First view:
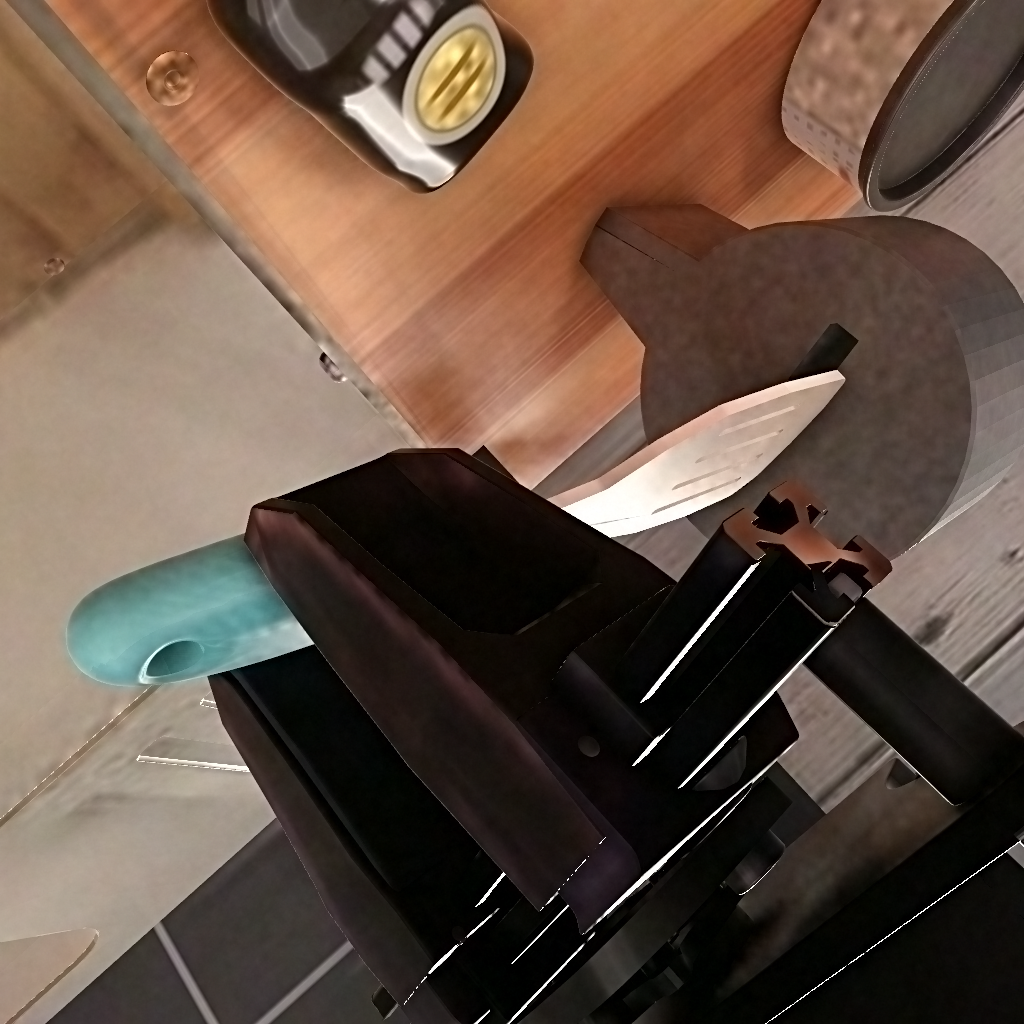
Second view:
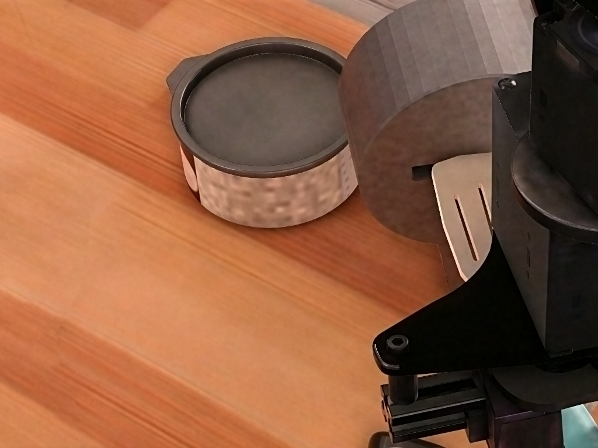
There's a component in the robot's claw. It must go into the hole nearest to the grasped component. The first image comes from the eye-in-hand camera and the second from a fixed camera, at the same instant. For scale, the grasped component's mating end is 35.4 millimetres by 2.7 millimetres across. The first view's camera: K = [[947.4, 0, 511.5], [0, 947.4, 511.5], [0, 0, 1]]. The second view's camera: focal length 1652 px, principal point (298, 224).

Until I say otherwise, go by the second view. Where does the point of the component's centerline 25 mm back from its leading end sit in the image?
(504, 218)
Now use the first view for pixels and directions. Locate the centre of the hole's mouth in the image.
(785, 408)
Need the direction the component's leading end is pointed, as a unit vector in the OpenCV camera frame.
[0.70, -0.22, 0.68]
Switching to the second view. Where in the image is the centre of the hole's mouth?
(477, 165)
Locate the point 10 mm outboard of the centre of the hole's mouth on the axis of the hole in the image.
(484, 189)
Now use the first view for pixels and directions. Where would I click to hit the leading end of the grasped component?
(794, 431)
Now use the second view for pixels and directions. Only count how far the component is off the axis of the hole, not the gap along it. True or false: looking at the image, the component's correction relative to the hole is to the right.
False
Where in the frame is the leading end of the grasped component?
(484, 155)
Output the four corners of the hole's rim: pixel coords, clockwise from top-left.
(411, 166), (542, 148), (541, 163), (411, 182)
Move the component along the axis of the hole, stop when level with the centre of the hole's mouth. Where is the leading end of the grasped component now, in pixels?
(484, 153)
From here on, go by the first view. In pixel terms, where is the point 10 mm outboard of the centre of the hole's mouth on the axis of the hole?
(760, 417)
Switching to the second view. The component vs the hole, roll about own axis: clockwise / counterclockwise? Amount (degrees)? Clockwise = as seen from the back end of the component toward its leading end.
5.4° clockwise
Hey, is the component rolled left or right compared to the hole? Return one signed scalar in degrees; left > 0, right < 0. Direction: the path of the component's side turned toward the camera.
-5.4
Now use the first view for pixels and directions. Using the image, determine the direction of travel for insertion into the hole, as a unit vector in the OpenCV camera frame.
[0.68, -0.25, 0.69]
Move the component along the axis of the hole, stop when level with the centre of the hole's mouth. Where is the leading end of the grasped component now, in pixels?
(795, 430)
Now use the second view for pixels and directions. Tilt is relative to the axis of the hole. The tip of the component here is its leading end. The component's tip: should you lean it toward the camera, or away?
away
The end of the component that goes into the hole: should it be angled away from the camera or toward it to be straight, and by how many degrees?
Away from the camera, 1.9°
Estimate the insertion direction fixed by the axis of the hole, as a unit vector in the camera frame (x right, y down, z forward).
[-0.14, -0.73, 0.67]
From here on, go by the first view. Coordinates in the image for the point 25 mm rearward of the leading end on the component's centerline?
(725, 454)
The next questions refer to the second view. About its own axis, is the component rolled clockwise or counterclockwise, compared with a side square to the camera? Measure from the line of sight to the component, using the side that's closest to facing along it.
clockwise
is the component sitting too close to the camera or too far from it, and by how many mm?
too close to the camera, 3.7 mm
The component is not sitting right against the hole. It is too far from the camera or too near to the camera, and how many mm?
Too near to the camera, by 3.7 mm.
